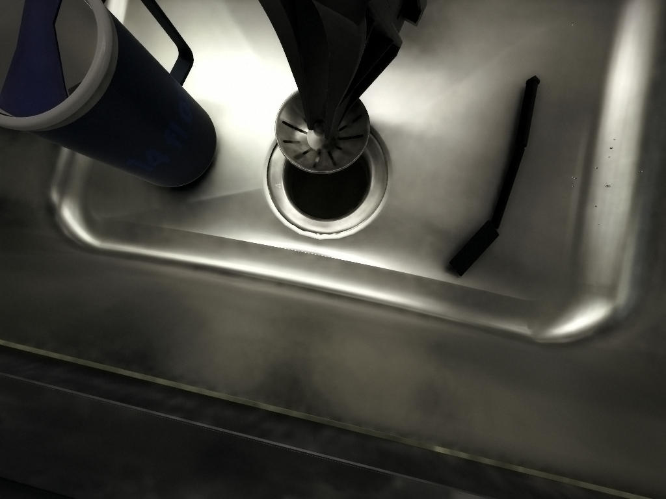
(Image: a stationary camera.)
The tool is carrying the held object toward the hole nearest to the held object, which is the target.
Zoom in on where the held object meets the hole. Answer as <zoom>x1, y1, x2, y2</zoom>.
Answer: <zoom>130, 0, 490, 360</zoom>
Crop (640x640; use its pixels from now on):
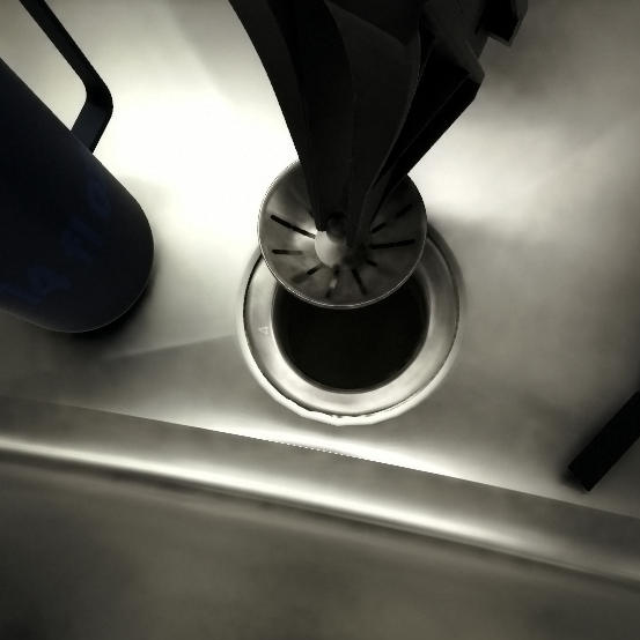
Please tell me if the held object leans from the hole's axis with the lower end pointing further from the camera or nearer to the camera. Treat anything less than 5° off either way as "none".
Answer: none
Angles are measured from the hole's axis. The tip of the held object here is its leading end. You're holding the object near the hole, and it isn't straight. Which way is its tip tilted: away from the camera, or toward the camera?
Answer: toward
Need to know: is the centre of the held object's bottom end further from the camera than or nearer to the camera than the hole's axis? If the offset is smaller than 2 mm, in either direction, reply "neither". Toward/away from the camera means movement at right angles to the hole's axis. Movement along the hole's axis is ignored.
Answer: further
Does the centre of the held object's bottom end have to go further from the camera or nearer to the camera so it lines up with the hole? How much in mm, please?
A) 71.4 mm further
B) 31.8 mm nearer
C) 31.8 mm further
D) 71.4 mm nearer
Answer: B
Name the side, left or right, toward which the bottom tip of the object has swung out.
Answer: left
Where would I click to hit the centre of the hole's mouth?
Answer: (349, 309)
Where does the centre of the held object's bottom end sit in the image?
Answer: (344, 245)
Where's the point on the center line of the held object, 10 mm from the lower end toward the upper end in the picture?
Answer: (342, 233)
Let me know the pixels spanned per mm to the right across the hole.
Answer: 1.9
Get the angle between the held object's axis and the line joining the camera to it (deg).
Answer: 32
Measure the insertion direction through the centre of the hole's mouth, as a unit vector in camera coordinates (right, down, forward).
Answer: [0.06, 0.02, 1.00]
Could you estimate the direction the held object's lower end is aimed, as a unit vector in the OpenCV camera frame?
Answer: [0.02, 0.10, 1.00]
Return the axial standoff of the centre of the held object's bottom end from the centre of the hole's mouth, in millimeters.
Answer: 5.8
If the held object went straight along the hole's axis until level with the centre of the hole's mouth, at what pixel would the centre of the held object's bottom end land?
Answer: (345, 251)
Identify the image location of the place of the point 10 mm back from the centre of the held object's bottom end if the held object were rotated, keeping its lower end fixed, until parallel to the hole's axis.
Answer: (341, 235)
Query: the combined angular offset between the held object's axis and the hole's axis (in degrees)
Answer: 5
